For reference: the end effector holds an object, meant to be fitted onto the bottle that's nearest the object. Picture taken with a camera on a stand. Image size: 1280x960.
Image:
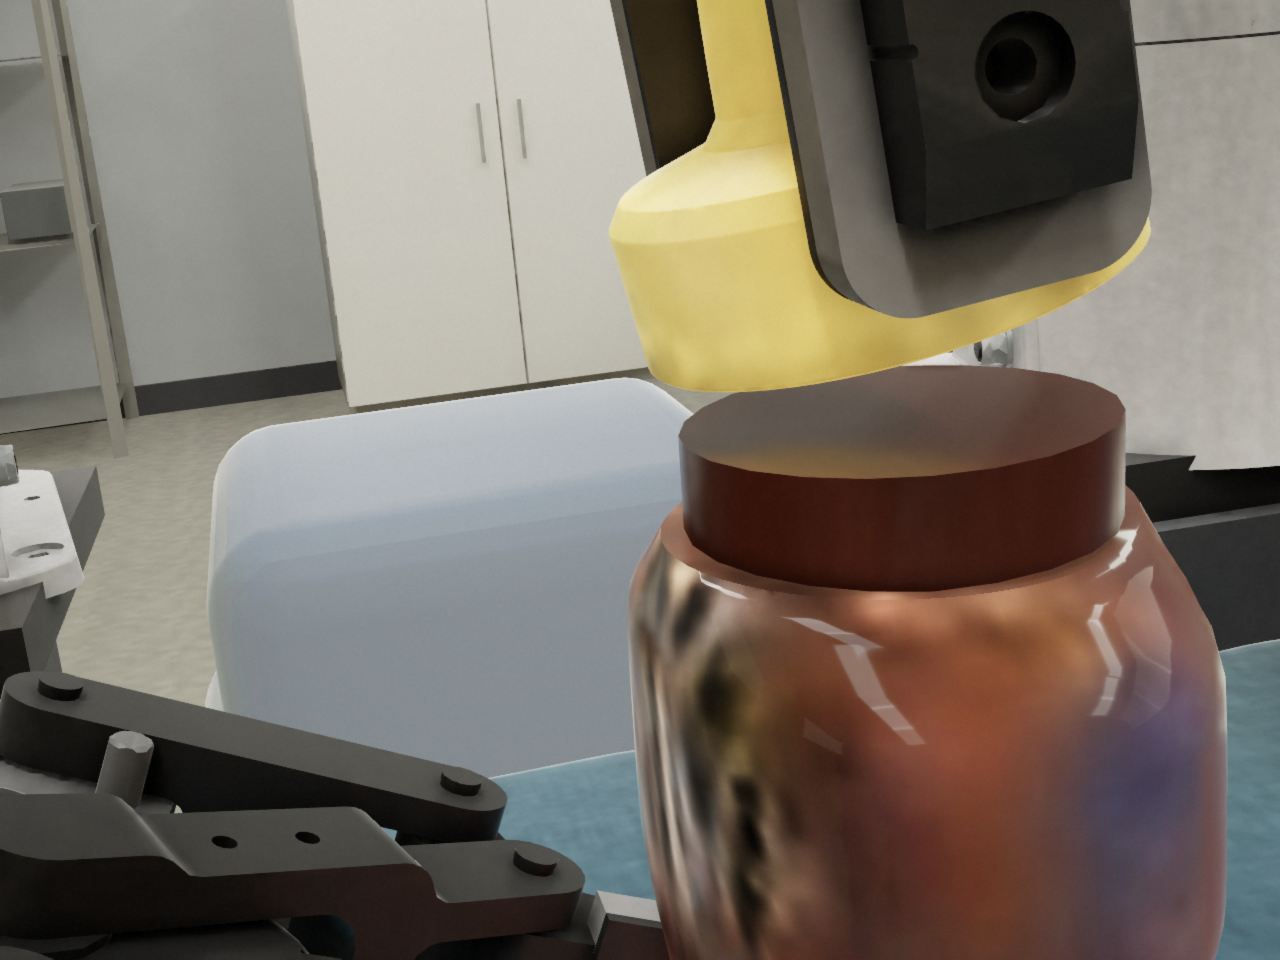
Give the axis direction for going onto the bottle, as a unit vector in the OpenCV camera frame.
[0.09, 0.96, 0.27]
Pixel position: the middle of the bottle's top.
(895, 412)
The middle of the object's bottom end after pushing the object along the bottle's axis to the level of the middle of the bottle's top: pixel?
(897, 411)
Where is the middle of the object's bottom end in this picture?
(892, 298)
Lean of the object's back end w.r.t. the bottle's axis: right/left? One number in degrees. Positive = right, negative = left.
-13
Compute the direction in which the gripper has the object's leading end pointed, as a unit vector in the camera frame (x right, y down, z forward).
[0.32, 0.90, 0.31]
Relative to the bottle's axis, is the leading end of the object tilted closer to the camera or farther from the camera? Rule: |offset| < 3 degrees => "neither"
farther
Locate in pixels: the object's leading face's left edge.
(652, 367)
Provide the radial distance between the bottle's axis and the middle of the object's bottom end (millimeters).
0.5 mm
